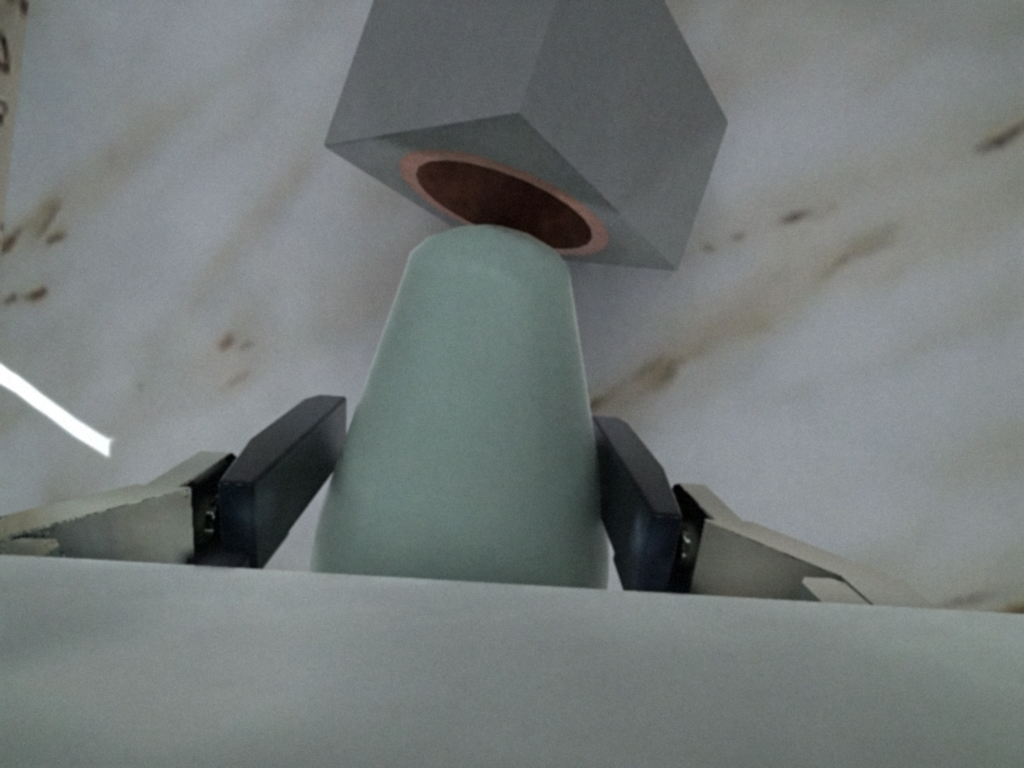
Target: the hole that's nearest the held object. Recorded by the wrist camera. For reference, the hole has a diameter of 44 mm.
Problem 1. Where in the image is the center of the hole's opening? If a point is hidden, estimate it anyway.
[504, 210]

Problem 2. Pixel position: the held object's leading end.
[495, 225]

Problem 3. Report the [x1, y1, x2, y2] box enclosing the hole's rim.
[415, 160, 592, 249]

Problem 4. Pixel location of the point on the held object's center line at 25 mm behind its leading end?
[483, 340]

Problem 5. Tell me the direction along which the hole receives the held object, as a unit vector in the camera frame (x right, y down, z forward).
[0.32, -0.95, 0.01]

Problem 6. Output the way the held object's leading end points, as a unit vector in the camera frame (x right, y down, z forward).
[0.11, -0.96, -0.25]

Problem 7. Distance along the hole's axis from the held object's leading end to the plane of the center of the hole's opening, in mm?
8 mm

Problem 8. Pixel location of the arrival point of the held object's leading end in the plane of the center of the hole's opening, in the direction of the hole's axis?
[507, 189]

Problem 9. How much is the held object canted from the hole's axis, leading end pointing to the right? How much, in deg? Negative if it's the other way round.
-14

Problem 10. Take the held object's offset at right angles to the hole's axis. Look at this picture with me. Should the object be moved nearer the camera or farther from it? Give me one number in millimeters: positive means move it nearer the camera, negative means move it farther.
-14 mm

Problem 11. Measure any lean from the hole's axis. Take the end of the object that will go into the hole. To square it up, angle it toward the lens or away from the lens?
Away from the lens
